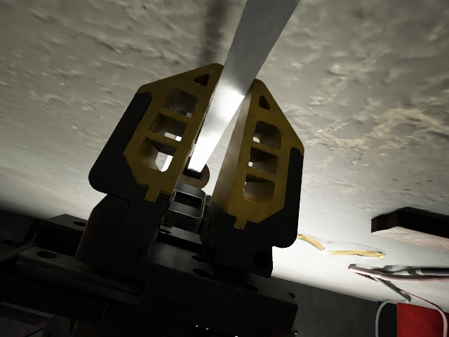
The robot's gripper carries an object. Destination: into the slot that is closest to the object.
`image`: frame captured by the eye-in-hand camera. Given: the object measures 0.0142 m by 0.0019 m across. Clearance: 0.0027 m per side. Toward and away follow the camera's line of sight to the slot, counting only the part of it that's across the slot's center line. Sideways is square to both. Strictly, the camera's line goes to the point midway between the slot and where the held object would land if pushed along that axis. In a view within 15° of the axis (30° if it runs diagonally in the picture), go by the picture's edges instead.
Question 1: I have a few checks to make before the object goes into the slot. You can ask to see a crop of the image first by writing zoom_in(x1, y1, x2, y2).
zoom_in(140, 110, 240, 210)
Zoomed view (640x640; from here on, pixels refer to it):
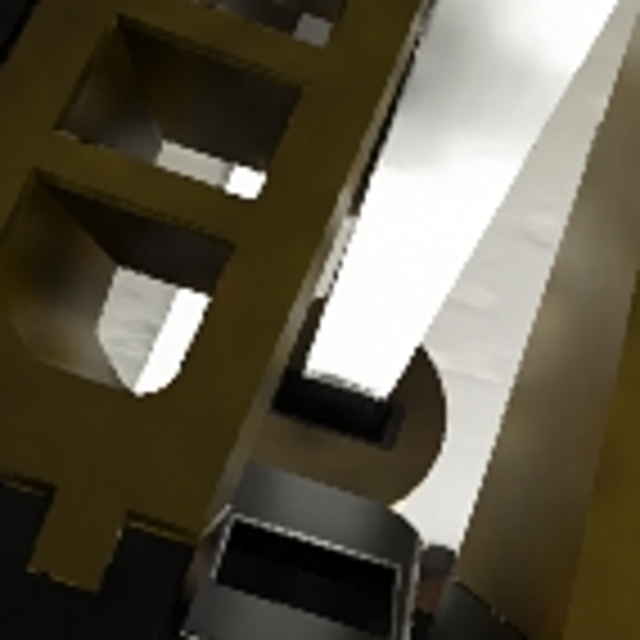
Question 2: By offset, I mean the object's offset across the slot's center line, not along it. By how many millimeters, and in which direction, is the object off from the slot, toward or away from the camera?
1.7 mm away from the camera
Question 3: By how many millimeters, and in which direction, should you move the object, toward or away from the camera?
1.7 mm toward the camera
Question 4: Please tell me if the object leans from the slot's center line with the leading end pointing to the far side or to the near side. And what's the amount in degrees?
far side, 5.7°
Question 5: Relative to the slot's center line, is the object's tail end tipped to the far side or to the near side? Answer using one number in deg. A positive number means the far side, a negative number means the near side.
-5.7
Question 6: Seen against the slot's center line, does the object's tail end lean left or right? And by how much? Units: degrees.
left, 0.2°
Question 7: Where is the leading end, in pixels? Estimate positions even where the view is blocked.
(345, 382)
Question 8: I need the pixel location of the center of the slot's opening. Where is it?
(332, 406)
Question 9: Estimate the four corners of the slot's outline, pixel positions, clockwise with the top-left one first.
(281, 368), (393, 404), (382, 444), (269, 408)
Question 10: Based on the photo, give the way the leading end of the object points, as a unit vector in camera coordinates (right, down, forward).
[-0.21, 0.23, 0.95]
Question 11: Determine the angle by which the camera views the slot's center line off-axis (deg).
19.5°
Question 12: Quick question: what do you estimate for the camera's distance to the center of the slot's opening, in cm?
29.5 cm
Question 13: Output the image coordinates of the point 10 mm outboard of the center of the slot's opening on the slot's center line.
(341, 387)
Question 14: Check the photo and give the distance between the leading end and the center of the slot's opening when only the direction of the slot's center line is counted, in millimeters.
8.6 mm
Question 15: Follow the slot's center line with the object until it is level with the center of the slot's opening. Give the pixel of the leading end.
(337, 398)
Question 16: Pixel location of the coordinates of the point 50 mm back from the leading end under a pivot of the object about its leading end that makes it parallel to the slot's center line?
(401, 267)
